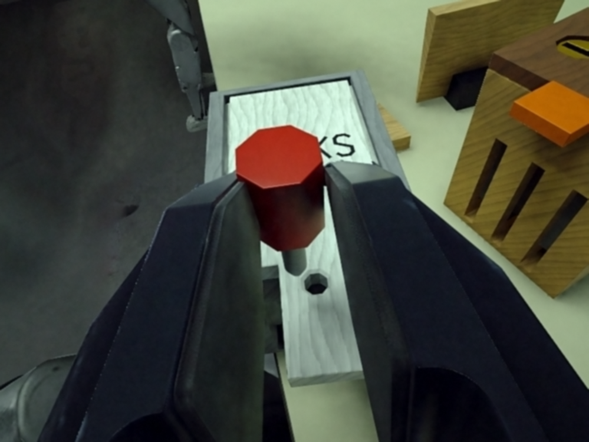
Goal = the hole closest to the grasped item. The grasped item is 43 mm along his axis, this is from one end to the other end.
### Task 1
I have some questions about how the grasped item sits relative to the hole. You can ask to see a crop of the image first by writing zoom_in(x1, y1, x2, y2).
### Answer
zoom_in(240, 200, 400, 360)
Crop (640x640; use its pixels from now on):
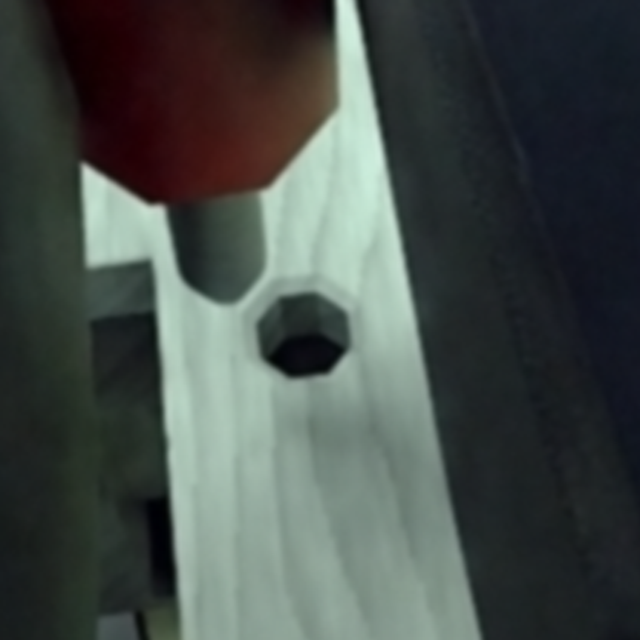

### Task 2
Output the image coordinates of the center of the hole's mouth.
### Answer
(302, 328)

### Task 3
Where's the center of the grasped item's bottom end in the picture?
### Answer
(226, 286)

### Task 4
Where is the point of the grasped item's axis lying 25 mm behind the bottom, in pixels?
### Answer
(190, 61)

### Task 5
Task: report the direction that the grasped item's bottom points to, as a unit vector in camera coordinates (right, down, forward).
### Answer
[0.08, 0.59, 0.81]

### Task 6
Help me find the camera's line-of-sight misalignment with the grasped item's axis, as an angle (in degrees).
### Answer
28.5°

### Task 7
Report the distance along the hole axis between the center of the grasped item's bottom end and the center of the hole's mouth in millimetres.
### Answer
14.9 mm

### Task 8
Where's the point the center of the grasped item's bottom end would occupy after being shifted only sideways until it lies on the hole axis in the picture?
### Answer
(290, 224)

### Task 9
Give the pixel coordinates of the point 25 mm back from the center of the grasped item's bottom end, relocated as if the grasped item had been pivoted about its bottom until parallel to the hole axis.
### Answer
(180, 54)

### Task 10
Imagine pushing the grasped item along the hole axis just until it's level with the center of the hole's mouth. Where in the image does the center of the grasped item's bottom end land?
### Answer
(245, 385)

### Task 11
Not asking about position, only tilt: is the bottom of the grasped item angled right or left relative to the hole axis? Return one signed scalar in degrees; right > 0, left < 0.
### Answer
-1.1

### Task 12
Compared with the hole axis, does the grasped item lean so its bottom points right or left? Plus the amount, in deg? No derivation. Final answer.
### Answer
left, 1.1°

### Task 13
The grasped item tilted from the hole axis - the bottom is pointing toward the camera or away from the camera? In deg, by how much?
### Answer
away, 1.4°

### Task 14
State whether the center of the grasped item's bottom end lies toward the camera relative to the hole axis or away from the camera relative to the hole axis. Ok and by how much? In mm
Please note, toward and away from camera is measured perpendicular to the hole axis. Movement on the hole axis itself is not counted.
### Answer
toward, 4.0 mm

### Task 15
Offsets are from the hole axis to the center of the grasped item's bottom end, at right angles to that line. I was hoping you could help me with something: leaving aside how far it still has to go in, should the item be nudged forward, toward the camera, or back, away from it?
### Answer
back

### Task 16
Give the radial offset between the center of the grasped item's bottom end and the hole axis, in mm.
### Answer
6.3 mm
